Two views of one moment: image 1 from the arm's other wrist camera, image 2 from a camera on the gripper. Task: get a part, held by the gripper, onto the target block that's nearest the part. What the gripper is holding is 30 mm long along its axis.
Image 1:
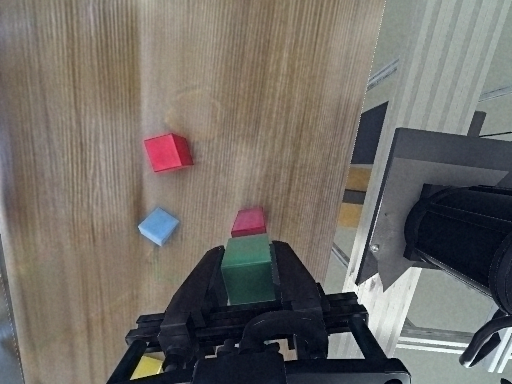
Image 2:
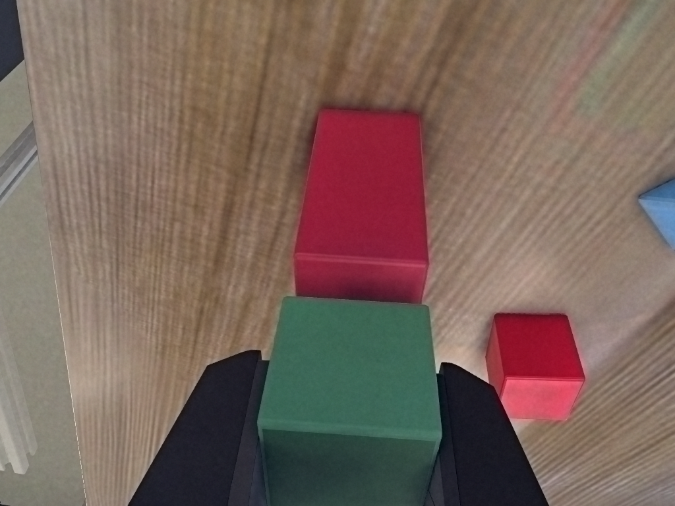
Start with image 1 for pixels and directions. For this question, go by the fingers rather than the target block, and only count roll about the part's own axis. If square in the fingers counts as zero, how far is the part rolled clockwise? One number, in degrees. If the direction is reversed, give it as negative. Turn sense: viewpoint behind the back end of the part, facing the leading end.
-1

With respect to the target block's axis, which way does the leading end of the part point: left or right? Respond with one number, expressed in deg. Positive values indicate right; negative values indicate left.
-1

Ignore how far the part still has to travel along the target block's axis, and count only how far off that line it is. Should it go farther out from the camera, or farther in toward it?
Farther out from the camera, 1 mm.

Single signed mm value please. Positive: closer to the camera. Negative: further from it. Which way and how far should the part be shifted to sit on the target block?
-1

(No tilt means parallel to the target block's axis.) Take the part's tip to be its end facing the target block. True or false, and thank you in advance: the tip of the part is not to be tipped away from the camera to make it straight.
False

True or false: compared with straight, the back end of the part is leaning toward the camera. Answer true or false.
false
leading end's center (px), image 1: [250, 251]
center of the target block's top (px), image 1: [250, 245]
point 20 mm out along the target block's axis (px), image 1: [249, 260]
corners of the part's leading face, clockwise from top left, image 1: [228, 237], [267, 232], [272, 265], [235, 270]
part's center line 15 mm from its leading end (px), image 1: [250, 266]
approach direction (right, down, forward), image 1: [0.00, -0.18, 0.98]
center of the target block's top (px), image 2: [358, 304]
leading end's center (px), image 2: [352, 347]
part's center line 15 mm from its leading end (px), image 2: [349, 406]
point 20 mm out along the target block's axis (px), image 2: [353, 381]
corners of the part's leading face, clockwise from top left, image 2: [282, 293], [430, 302], [413, 393], [287, 384]
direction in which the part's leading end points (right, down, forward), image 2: [0.06, -0.62, 0.78]
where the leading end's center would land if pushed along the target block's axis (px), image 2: [355, 306]
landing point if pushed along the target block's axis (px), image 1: [251, 244]
